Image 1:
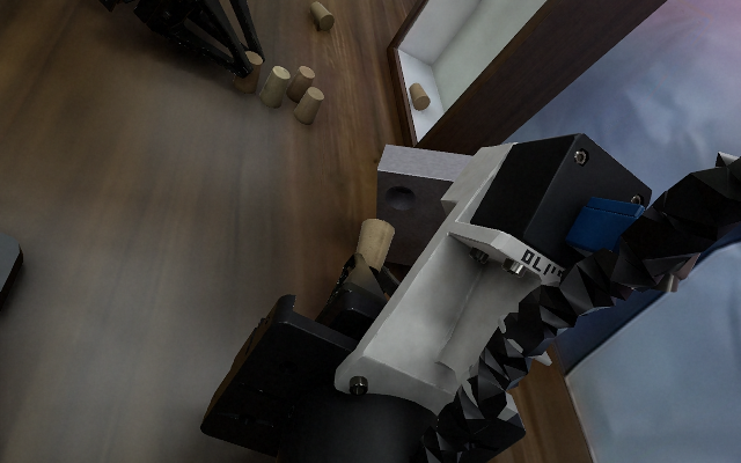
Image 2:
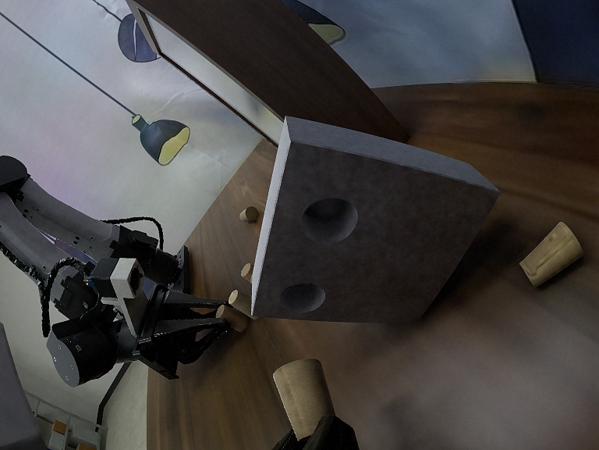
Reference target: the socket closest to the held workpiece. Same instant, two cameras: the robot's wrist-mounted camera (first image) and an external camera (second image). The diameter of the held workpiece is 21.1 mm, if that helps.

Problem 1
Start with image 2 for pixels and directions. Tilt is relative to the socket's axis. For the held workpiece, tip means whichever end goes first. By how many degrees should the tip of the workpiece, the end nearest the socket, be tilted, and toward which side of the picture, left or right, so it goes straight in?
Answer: 10.7° to the right

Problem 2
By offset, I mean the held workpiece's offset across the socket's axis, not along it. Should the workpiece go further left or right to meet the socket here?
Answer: right

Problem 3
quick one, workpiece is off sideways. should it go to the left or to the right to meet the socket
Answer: to the right

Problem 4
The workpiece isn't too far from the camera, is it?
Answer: Yes, it is.

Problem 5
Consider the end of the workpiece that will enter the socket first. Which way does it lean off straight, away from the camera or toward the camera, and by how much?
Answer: Toward the camera, 5.0°

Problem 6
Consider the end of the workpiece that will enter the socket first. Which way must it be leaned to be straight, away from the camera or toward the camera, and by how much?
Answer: Away from the camera, 5.0°

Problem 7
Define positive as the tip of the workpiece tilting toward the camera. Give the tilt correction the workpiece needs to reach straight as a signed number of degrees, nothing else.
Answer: -5.0
